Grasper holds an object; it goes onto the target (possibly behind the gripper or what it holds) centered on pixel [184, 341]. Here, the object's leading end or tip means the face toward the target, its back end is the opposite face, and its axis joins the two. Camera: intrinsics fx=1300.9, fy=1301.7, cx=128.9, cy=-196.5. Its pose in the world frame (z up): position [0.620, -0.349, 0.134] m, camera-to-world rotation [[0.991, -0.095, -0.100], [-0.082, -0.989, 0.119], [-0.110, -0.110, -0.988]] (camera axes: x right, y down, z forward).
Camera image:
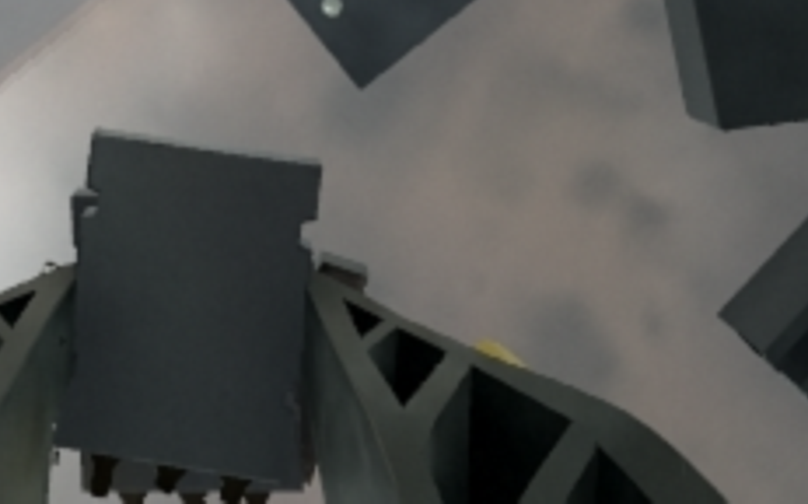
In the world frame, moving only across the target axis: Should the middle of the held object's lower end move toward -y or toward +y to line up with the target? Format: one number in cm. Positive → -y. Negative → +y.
0.50
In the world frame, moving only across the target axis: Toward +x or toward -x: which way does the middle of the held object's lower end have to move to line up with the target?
-x
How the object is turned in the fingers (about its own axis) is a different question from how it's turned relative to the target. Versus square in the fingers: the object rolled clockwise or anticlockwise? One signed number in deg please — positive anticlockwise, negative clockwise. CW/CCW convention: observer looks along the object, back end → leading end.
-7
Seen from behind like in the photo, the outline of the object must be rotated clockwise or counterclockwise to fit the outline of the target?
counterclockwise
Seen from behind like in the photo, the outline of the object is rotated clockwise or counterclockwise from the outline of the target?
clockwise
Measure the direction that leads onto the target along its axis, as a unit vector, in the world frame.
[0.00, 0.00, -1.00]
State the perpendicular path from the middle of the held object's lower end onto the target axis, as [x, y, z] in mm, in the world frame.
[-1.1, -5.0, 0.0]
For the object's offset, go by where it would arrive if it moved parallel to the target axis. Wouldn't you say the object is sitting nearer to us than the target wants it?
Yes
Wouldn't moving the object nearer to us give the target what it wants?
No
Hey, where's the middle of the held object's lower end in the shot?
(189, 291)
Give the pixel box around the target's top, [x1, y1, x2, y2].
[69, 190, 305, 494]
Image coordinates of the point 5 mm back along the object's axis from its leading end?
(187, 306)
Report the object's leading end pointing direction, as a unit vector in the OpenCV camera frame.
[0.08, 0.12, 0.99]
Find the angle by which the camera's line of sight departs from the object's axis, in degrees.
14
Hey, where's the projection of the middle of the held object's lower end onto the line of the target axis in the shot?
(182, 352)
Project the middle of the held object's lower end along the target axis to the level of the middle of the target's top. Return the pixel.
(192, 282)
